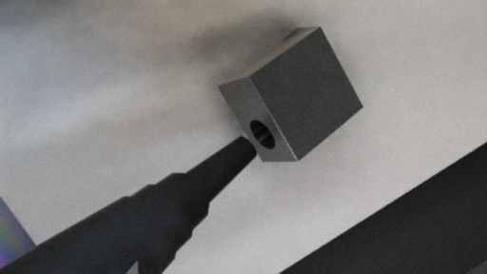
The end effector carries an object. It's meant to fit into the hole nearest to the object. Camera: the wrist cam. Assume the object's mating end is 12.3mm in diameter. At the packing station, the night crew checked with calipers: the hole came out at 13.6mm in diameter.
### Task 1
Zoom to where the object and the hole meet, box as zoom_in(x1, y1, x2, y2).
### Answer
zoom_in(180, 90, 310, 220)
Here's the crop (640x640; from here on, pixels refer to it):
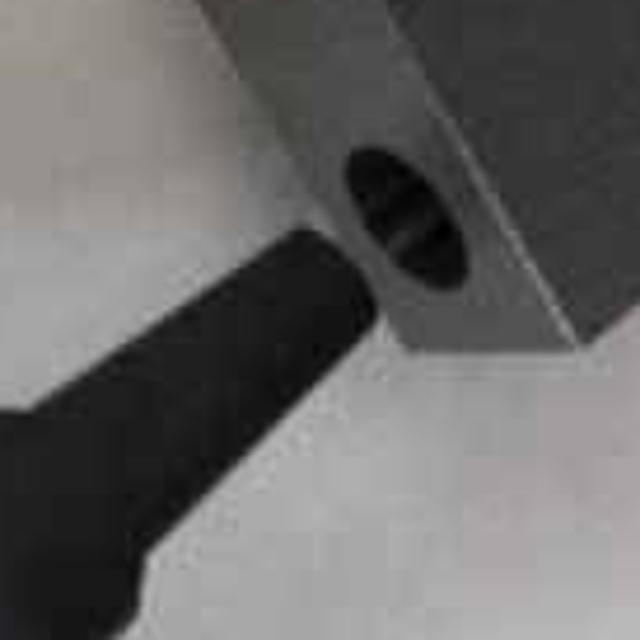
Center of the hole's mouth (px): (406, 218)
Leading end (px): (332, 279)
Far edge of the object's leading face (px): (311, 295)
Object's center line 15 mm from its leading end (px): (192, 394)
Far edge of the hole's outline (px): (376, 242)
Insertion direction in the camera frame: [0.72, -0.55, 0.42]
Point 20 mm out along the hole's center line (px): (217, 365)
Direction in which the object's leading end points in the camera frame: [0.71, -0.56, 0.42]
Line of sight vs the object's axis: 66°
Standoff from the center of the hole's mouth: 7.3 mm
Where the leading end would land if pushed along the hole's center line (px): (399, 227)
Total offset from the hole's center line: 1.8 mm
